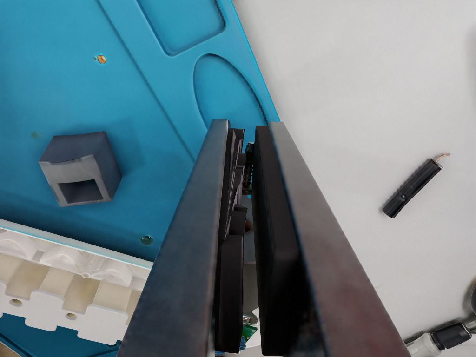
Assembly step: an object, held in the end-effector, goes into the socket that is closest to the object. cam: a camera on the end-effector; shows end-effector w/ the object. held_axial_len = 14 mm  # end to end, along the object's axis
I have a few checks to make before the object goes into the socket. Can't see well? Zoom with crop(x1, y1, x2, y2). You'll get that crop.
crop(150, 120, 290, 260)
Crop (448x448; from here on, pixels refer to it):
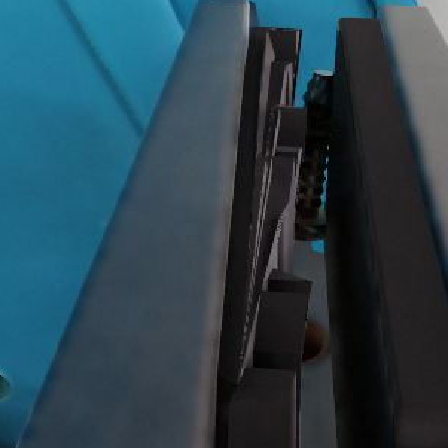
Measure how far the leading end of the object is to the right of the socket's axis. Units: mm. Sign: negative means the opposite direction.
0
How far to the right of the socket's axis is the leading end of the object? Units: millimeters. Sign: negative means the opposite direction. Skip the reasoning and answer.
0
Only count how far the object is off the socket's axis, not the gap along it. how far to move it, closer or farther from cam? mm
closer, 3 mm
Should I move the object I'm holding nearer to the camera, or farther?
I should move it nearer.
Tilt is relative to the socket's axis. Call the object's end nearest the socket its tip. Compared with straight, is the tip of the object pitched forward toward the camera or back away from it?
The tip is pitched forward toward the camera.
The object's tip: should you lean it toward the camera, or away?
away
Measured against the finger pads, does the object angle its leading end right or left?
Left
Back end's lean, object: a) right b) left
b
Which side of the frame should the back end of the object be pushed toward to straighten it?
Right
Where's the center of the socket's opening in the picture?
(284, 336)
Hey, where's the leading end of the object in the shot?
(300, 234)
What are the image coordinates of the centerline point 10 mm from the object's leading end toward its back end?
(319, 118)
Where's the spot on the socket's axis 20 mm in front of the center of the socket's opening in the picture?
(325, 132)
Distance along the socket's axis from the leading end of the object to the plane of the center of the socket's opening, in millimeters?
9 mm
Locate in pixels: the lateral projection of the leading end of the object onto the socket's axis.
(301, 253)
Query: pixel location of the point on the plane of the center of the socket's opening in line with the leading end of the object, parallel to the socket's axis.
(283, 316)
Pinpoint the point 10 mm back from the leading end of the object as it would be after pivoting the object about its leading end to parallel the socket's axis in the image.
(321, 128)
